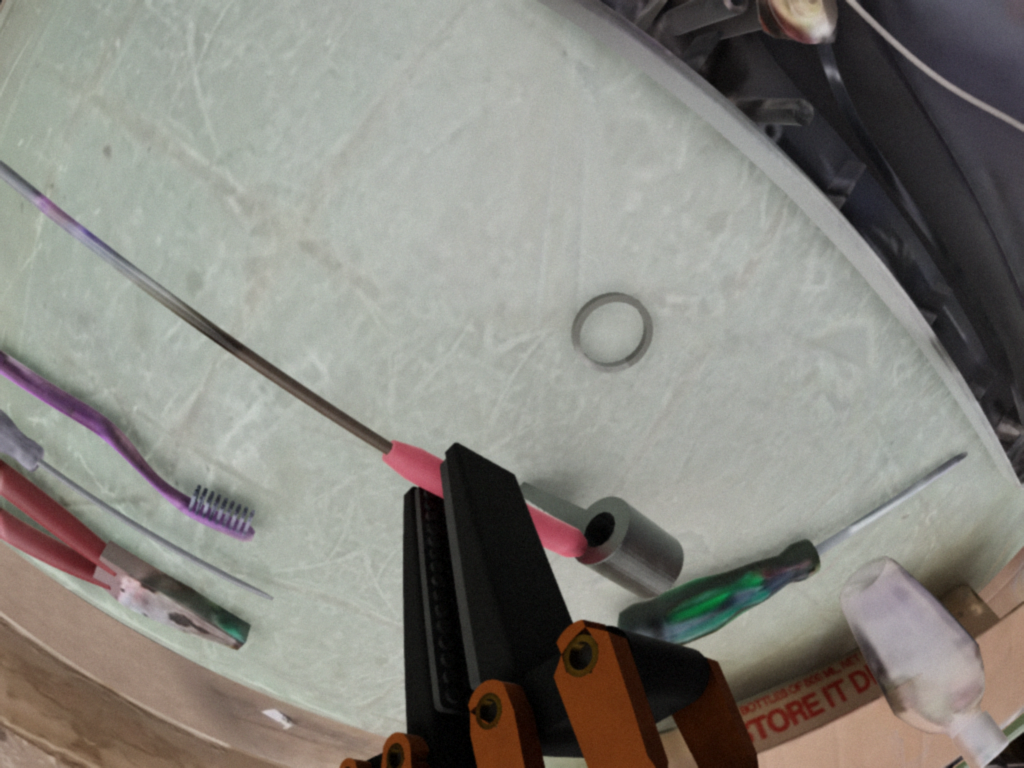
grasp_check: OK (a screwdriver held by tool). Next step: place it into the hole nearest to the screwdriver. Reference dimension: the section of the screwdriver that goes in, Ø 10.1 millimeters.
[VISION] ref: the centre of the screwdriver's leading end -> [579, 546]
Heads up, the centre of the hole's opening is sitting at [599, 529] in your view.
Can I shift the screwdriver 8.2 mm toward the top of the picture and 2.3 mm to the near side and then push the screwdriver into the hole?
No. Swing the screwdriver's tail end 4° toward the top of the picture and 5° to the far side, pivoting on its leading end. Then make that move, and slide it straight in.
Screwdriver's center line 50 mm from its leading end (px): [459, 484]
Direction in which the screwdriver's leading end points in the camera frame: [0.71, 0.51, 0.48]
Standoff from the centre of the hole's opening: 1.0 mm
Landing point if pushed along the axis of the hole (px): [581, 548]
